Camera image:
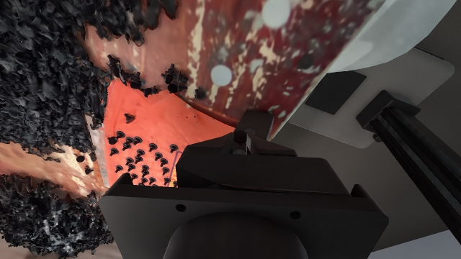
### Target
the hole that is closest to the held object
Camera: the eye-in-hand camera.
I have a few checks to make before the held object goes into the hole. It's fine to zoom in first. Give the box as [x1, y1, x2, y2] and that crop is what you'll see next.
[170, 90, 270, 190]
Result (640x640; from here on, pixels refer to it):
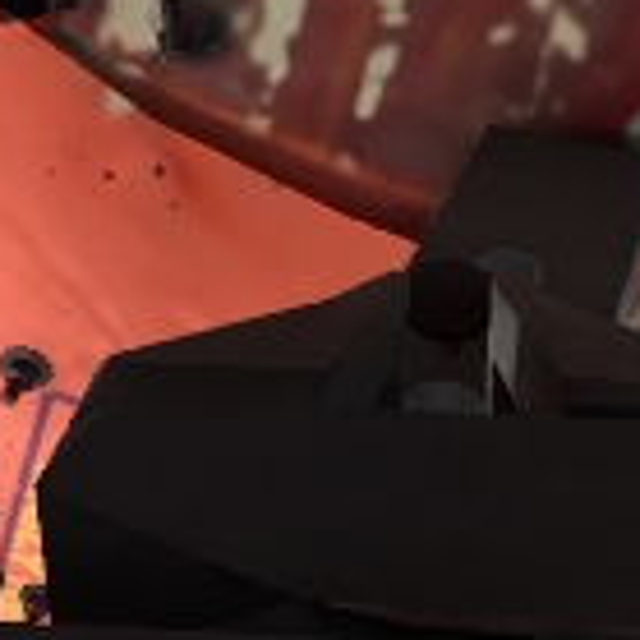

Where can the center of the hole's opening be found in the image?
(444, 408)

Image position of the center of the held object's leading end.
(447, 349)

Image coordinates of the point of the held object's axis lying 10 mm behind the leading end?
(449, 309)

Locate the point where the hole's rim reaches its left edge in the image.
(408, 407)

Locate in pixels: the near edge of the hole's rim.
(442, 435)

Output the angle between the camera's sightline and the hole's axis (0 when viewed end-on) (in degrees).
44

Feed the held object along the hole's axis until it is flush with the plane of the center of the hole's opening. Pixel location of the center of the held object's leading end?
(445, 419)

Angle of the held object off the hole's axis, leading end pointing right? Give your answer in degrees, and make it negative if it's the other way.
0

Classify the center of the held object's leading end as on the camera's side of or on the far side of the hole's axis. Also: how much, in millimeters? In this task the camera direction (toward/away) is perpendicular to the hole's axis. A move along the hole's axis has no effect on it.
2 mm to the camera's side

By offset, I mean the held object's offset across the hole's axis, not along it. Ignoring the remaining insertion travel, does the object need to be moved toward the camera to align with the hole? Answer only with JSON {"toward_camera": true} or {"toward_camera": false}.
{"toward_camera": false}
